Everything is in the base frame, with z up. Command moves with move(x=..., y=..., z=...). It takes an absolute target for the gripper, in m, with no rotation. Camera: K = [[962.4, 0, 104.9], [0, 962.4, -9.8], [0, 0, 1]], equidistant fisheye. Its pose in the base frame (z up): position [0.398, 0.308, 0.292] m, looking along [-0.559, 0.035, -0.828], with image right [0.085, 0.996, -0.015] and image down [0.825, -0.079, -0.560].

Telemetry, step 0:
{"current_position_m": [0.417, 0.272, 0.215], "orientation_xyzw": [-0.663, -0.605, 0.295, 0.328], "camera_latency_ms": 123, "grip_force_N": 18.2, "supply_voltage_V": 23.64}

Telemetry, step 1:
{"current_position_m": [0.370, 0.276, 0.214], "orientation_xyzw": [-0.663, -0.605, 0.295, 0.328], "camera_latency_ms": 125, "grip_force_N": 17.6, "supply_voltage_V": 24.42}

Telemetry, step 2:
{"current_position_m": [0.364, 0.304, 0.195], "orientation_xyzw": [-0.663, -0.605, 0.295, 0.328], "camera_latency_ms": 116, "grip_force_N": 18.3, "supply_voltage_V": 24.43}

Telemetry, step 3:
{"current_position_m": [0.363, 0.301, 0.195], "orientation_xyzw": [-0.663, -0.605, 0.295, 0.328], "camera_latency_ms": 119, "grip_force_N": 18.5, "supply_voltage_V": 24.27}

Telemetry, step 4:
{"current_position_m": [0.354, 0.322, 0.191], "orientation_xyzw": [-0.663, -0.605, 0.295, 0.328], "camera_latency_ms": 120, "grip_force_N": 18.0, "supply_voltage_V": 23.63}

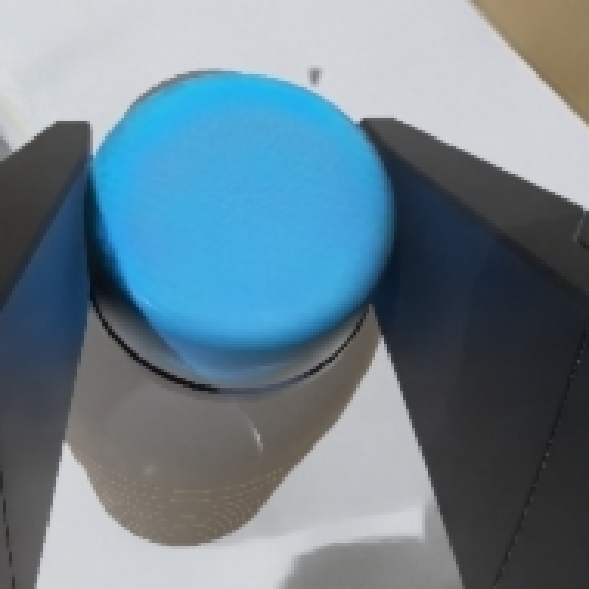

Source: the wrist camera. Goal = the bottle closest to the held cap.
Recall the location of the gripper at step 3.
[0.363, 0.301, 0.195]
